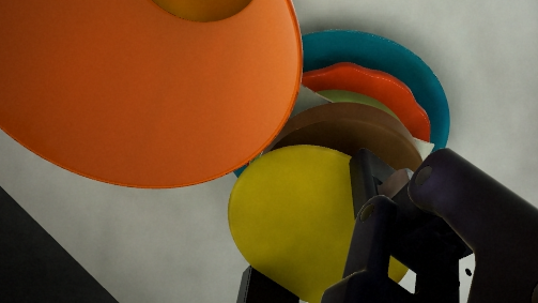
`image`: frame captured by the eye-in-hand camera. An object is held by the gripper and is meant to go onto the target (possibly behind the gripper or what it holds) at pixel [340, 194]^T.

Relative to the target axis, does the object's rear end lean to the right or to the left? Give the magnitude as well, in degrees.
1° right

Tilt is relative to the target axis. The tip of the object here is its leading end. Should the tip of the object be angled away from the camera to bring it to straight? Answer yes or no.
no

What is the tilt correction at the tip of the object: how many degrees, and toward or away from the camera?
16° toward the camera

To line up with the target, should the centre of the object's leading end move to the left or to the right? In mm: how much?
7.7 mm right

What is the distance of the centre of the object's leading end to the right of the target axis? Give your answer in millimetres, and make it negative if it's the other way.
-7.7

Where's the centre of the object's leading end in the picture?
(320, 227)

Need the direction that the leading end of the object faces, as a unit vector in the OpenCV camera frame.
[-0.05, -0.31, 0.95]

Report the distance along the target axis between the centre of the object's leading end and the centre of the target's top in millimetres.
16.4 mm

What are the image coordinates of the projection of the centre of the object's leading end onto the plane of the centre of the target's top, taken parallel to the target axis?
(320, 195)
